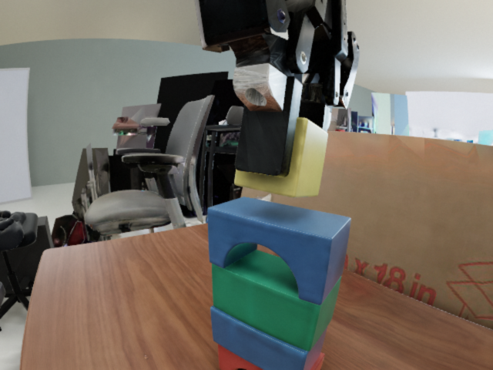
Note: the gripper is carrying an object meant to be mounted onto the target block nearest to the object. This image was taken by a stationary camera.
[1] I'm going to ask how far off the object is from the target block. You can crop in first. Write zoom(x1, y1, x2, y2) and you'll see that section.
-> zoom(140, 60, 410, 330)
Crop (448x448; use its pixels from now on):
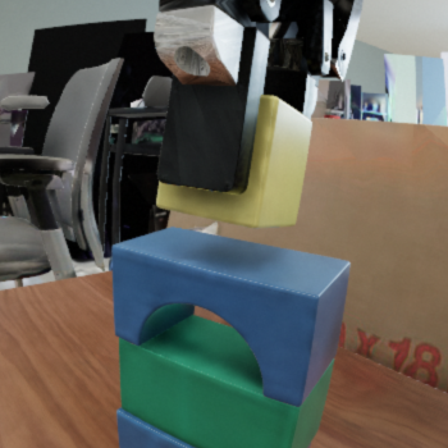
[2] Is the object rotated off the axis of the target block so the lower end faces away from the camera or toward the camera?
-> Toward
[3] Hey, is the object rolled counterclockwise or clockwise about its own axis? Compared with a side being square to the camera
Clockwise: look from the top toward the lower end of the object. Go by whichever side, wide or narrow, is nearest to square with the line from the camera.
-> Clockwise
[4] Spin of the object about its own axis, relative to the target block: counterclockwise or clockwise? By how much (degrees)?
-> Counterclockwise, 1°
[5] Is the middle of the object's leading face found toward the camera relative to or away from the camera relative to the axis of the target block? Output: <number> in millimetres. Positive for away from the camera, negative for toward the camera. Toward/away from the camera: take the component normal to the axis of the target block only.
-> 0
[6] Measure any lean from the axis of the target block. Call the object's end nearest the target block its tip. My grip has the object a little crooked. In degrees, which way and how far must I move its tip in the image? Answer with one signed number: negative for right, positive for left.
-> -7°
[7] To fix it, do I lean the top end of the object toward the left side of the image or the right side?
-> Left side
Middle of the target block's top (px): [228, 253]
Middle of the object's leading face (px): [228, 217]
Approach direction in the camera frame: [-0.02, 0.98, 0.20]
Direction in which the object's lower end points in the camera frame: [-0.15, 0.98, 0.08]
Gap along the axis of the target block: 10 mm
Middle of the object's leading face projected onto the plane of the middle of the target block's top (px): [227, 252]
